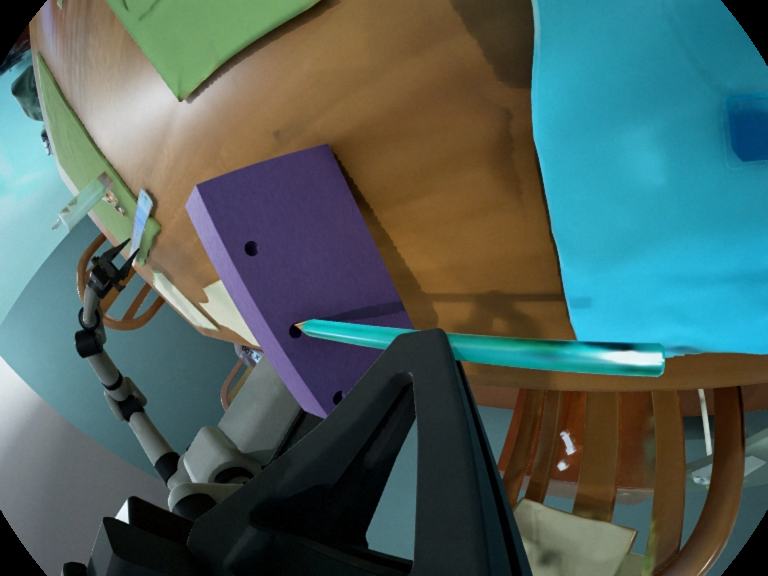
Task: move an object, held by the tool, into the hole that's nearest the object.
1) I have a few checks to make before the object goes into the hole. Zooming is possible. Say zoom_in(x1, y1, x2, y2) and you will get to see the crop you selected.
zoom_in(240, 270, 340, 370)
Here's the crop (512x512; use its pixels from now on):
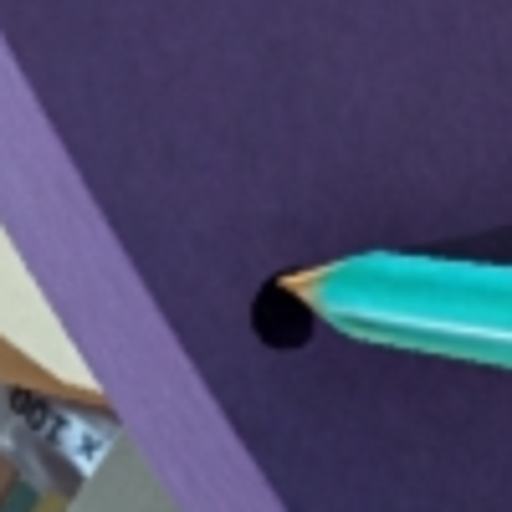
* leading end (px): (281, 281)
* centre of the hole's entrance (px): (290, 308)
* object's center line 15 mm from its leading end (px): (375, 296)
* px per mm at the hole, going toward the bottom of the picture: 11.1
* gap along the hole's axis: 0.1 cm
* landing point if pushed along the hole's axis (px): (275, 281)
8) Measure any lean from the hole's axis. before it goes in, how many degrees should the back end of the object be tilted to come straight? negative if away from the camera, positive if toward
+2°
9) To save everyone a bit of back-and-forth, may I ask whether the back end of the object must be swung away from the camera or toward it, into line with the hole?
Toward
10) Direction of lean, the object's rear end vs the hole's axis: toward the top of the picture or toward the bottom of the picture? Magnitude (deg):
5° down
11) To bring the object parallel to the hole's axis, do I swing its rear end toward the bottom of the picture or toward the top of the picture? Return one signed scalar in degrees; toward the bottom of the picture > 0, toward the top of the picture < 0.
-5
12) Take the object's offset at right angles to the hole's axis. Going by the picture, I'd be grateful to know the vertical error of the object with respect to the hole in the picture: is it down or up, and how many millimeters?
Up, 2 mm
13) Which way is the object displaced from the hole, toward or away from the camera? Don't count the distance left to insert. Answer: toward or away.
toward
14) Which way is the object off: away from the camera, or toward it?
toward
